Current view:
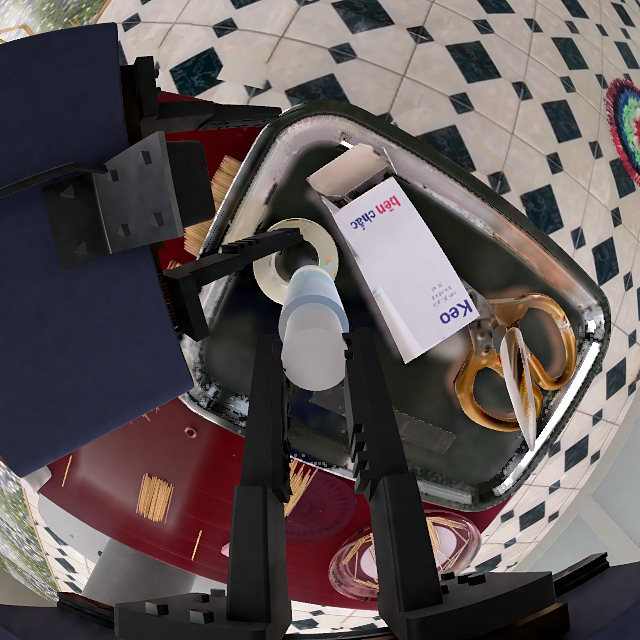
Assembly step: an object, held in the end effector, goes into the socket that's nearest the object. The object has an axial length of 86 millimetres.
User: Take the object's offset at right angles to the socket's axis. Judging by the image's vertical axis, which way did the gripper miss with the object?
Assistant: Down
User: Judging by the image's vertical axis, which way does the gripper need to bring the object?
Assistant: Up
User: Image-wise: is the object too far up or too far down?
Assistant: Too far down
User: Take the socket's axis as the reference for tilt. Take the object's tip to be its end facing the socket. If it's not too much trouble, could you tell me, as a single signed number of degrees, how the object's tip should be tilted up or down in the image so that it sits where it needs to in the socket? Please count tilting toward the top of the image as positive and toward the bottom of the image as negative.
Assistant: -5°
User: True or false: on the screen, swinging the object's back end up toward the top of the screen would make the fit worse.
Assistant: False
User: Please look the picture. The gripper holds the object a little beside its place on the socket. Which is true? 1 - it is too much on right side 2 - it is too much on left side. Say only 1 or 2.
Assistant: 1
